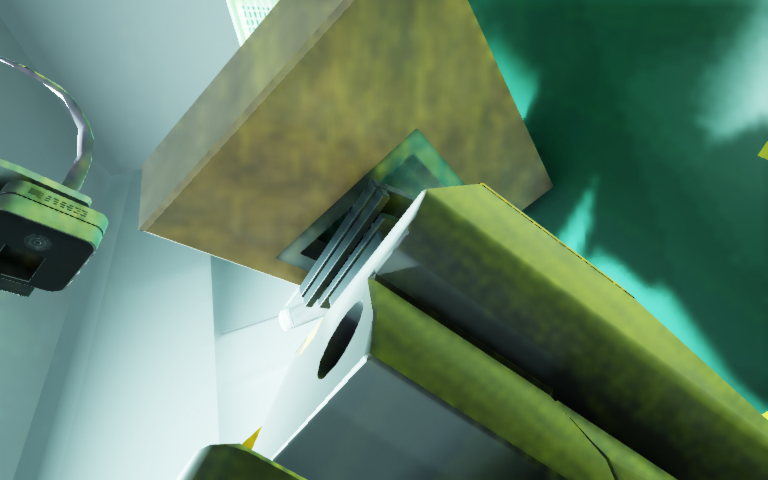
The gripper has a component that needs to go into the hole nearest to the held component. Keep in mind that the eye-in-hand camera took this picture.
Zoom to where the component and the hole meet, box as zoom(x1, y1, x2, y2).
zoom(140, 0, 530, 390)
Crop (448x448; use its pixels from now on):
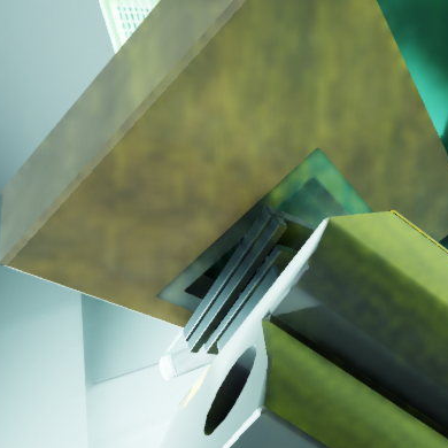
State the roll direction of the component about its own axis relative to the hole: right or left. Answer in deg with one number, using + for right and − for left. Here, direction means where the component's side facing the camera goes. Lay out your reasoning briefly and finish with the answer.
Across its leading end, its midline runs from (249, 341) to (335, 232)
Matched to the hole, that would run from (234, 337) to (348, 241)
So it's rolled about 16° left
Answer: -16
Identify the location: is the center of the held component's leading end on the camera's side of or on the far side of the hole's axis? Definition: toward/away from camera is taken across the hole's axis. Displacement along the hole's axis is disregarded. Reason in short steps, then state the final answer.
Leading end at (288, 291), hole at (294, 270)
Gap along the axis ≈ 7.2 mm
Pushed straight in, it lands at (279, 273)
Its miss has a component of 4.6 px towards the camera
Scale that way ≈ 2.09 px/mm
Offset = 4.6 / 2.09 = 2.2 mm
Answer: Camera's side
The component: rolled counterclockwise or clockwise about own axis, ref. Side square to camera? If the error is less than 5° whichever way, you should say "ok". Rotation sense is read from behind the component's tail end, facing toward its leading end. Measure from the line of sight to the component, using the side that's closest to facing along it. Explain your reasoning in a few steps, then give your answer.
Across its leading end, its midline runs from (249, 341) to (335, 232)
Square to the camera, that would run from (220, 325) to (357, 256)
So it's rolled about 36° counterclockwise
Answer: Counterclockwise
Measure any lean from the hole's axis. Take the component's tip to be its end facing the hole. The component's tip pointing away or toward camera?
away
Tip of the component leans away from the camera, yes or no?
Yes
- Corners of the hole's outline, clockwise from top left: (183, 291), (312, 174), (386, 253), (282, 334)
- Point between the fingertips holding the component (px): (328, 350)
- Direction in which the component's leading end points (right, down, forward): [-0.33, -0.65, 0.68]
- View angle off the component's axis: 50°
